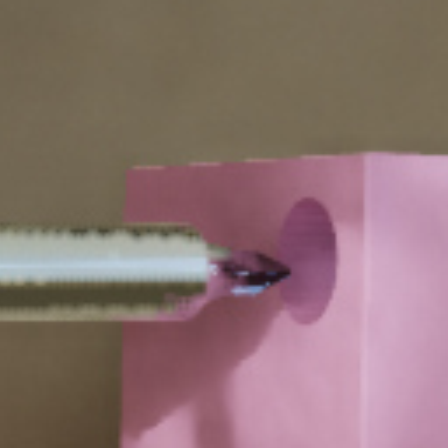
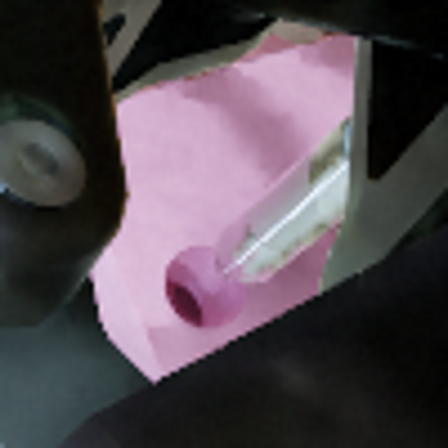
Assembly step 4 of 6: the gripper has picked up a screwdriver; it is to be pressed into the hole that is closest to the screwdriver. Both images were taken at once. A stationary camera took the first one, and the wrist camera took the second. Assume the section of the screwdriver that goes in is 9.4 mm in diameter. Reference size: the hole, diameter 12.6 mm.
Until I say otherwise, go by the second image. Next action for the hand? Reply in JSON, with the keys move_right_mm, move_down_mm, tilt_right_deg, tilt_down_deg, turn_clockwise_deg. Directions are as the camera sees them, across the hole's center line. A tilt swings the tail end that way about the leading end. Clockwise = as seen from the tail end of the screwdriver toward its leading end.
{"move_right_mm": -2.1, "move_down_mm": 2.2, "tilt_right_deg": 1, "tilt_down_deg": 1, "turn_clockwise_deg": 0}
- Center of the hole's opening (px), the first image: [307, 261]
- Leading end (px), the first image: [288, 271]
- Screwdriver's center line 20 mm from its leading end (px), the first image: [109, 271]
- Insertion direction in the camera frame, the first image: [0.87, 0.00, 0.50]
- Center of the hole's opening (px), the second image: [205, 287]
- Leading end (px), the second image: [220, 274]
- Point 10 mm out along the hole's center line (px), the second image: [229, 269]
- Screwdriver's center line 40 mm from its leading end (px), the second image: [322, 188]
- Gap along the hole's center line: 1 mm
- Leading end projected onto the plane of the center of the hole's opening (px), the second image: [219, 275]
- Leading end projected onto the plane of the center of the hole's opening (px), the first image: [293, 271]
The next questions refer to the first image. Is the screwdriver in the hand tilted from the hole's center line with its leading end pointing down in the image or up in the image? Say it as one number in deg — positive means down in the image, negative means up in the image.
-1
